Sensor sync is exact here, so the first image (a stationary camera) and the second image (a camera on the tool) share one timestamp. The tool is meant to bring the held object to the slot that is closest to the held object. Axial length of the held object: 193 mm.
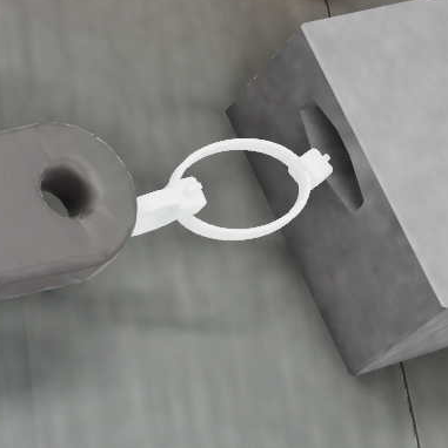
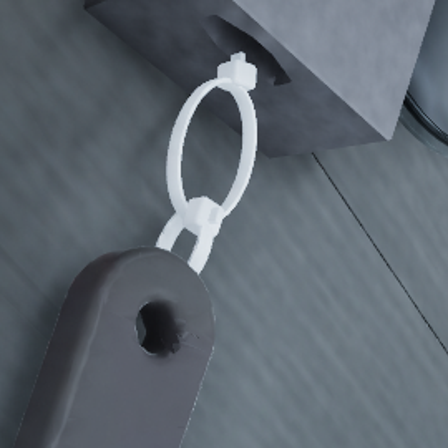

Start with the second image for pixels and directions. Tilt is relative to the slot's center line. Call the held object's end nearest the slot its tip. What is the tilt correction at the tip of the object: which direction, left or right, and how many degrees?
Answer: Right, 2°

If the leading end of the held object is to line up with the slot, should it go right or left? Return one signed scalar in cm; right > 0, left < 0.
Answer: 0.00

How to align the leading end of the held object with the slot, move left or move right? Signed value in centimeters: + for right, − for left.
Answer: 0.00

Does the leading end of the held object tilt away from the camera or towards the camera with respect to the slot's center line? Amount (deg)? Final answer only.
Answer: 2° away

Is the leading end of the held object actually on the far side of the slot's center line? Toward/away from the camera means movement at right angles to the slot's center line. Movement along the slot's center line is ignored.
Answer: Yes
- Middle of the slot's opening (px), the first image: (331, 155)
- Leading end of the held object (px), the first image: (329, 166)
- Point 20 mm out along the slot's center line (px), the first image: (219, 183)
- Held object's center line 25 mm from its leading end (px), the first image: (192, 199)
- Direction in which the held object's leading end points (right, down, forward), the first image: [0.88, -0.19, 0.44]
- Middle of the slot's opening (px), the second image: (246, 51)
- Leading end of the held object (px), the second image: (243, 57)
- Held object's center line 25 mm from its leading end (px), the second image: (196, 199)
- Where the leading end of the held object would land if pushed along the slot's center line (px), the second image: (243, 57)
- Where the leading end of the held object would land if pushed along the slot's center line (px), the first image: (329, 166)
